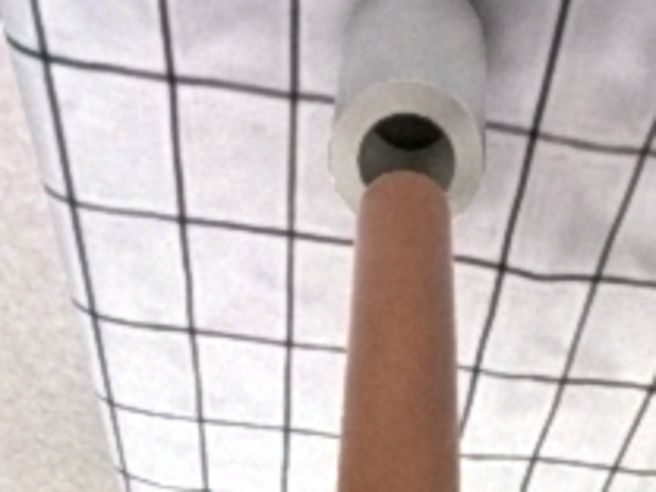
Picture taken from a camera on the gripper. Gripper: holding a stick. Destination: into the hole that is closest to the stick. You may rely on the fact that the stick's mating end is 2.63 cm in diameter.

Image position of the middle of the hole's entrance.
(406, 164)
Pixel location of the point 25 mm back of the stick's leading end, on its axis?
(402, 268)
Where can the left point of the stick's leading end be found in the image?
(356, 213)
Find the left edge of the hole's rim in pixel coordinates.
(357, 160)
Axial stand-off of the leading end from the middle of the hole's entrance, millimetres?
17.1 mm
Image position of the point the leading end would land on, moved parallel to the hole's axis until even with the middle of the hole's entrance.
(406, 178)
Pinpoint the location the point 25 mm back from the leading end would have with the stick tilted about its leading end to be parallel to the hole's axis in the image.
(400, 278)
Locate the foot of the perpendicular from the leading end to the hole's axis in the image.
(404, 203)
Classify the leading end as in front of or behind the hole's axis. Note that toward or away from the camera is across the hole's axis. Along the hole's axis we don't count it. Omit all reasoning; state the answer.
Behind
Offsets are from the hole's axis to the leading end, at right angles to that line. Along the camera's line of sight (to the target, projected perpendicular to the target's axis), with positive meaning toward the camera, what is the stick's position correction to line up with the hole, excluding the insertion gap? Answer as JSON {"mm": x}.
{"mm": 3.9}
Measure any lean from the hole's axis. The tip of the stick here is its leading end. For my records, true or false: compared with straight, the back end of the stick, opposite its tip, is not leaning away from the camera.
True
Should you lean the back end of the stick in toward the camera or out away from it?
away
